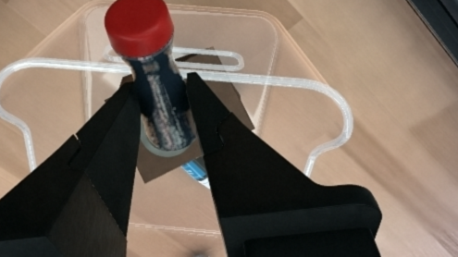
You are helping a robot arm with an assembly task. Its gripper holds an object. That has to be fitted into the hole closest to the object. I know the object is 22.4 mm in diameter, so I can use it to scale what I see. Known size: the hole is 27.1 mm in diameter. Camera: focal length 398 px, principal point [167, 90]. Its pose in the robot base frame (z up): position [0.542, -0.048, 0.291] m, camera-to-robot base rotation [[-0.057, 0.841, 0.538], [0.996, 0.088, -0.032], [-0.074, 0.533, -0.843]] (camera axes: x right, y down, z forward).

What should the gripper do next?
Swing the object's tail end 9.2 degrees right and 29.7 degrees toward the bottom of the picture, pivoting on its leading end. Move the object 5 mm left and 2 mm toward the bottom of the picture. Then slide it straight in.

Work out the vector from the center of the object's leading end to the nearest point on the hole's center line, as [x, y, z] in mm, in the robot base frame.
[2.2, -4.4, 1.6]

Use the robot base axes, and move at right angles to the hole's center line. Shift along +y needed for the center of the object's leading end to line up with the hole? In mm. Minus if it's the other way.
-4

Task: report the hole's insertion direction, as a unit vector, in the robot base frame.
[0.60, 0.00, -0.80]

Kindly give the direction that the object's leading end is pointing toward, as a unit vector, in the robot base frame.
[0.89, 0.20, -0.40]

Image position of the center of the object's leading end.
[173, 125]

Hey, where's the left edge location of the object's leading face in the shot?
[146, 127]

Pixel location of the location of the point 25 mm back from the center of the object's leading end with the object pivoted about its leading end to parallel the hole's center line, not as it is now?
[173, 126]

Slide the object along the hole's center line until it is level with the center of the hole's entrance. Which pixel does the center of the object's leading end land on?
[175, 123]
